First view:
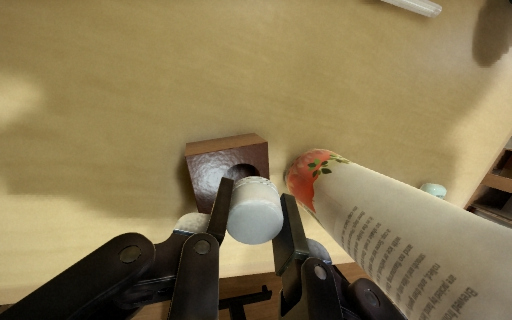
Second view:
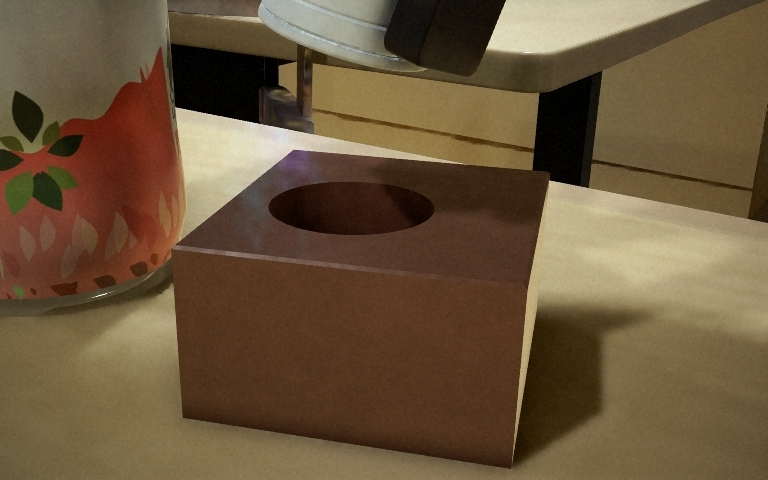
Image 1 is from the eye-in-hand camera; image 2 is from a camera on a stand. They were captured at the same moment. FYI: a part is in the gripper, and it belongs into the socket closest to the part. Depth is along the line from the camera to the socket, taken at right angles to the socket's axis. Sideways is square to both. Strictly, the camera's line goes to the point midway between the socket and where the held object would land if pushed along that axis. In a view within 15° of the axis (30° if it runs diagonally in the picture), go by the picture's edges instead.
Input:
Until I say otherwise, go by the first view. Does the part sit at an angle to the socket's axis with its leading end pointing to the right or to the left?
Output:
Right
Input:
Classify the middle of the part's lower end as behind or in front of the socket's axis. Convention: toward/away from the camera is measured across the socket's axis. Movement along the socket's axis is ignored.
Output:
In front
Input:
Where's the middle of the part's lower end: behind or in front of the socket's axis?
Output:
In front
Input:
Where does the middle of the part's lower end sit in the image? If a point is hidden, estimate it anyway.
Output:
[253, 198]
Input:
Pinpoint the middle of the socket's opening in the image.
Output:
[241, 182]
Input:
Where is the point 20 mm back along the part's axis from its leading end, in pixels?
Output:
[254, 220]
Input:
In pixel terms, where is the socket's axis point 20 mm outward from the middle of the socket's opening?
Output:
[248, 195]
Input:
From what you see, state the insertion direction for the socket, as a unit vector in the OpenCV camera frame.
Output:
[-0.32, -0.34, 0.88]
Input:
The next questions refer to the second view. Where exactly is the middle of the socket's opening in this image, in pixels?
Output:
[351, 205]
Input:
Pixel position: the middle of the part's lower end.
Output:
[345, 40]
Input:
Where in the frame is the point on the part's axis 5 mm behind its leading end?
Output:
[352, 13]
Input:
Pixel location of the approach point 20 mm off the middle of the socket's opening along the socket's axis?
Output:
[352, 105]
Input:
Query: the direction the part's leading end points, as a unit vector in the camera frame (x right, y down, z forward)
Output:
[-0.29, 0.87, 0.40]
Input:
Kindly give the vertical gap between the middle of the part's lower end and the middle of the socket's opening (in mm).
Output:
33.0 mm
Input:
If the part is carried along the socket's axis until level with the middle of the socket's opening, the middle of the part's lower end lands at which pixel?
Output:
[343, 215]
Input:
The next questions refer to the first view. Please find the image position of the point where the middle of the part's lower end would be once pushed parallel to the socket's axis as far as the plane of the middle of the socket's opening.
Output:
[240, 175]
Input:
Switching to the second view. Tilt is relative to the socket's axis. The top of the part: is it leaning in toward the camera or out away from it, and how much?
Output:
In toward the camera, 3.9 degrees
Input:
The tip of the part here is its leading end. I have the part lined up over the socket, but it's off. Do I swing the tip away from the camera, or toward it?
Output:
Toward the camera.
